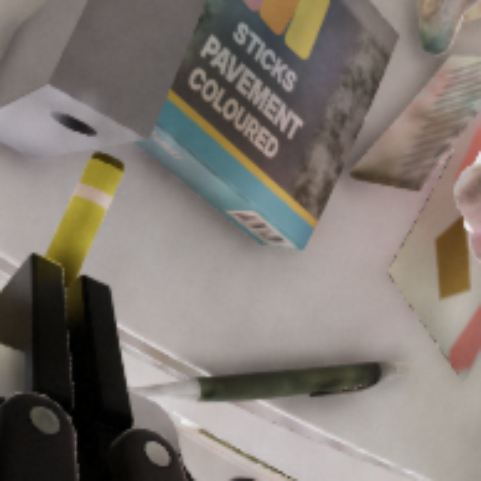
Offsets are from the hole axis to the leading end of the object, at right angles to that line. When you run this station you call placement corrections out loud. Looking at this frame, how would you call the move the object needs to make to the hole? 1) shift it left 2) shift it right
1
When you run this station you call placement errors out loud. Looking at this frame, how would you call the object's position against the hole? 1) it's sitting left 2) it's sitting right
2
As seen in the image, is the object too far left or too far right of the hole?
Too far right
